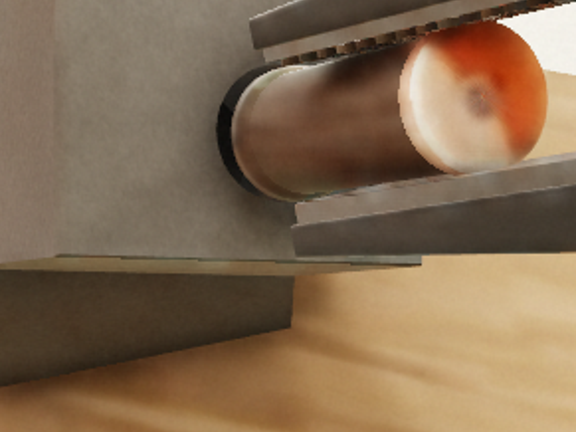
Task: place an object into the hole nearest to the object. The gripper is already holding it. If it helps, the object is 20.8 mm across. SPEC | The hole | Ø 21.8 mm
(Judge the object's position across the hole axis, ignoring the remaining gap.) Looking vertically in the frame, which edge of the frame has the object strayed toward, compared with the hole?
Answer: The bottom edge
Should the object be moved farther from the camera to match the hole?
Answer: Yes
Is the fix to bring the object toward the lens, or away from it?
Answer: Away from the lens, 1.4 mm.
